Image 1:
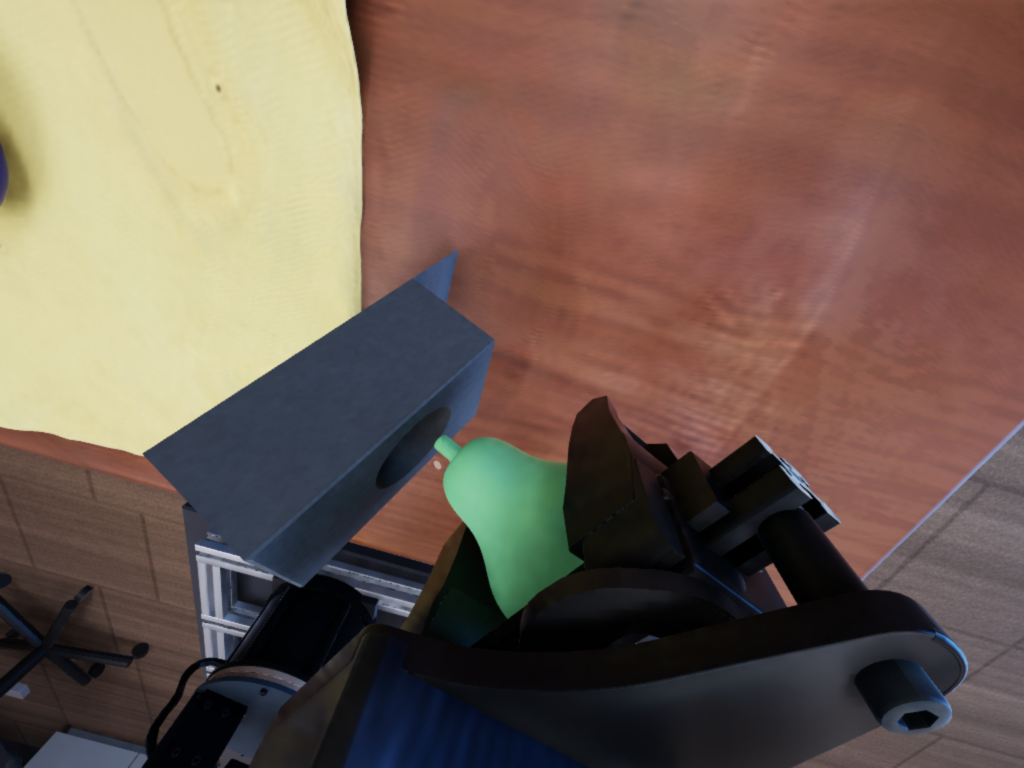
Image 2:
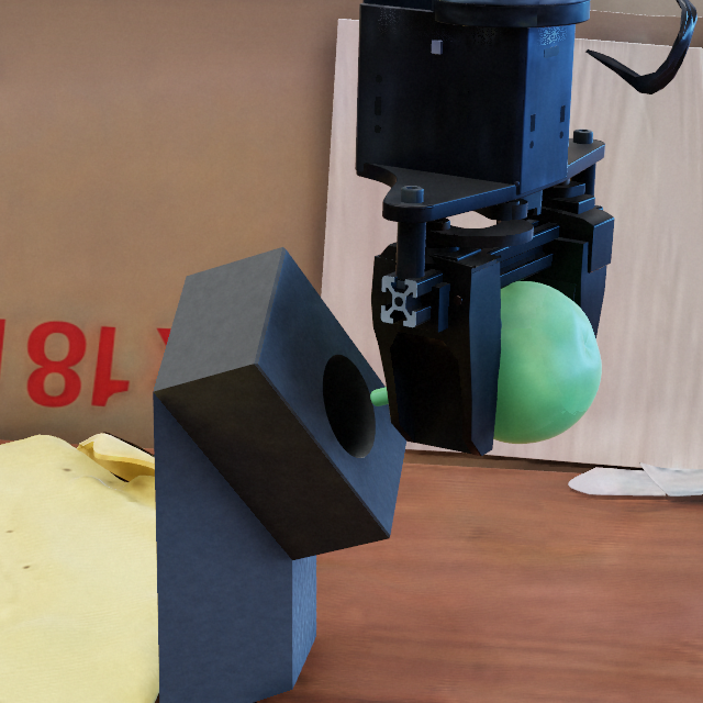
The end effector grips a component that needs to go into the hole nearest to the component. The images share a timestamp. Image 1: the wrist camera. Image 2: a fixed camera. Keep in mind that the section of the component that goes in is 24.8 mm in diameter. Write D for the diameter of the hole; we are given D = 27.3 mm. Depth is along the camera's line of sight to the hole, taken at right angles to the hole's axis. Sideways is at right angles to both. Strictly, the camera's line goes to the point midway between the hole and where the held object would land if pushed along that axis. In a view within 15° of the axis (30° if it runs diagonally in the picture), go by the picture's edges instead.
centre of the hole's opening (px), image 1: (415, 447)
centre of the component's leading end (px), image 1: (438, 439)
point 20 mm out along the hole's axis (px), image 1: (473, 497)
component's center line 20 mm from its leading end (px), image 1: (498, 490)
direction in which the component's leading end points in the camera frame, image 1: [-0.78, -0.60, 0.19]
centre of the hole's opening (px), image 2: (349, 406)
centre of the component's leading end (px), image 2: (373, 399)
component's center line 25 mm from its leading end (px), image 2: (459, 377)
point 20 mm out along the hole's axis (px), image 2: (418, 388)
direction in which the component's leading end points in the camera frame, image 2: [-0.87, 0.23, 0.44]
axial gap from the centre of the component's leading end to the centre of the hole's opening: 4.1 mm
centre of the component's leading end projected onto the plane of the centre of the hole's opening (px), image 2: (359, 402)
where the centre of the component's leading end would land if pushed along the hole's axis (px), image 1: (426, 430)
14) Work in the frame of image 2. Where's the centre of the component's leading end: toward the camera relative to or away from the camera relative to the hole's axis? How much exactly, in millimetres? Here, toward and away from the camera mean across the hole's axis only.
6.1 mm away
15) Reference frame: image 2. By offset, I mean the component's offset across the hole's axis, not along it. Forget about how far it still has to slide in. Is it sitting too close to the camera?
No
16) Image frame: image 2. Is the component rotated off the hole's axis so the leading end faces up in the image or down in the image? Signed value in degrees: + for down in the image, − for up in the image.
-1
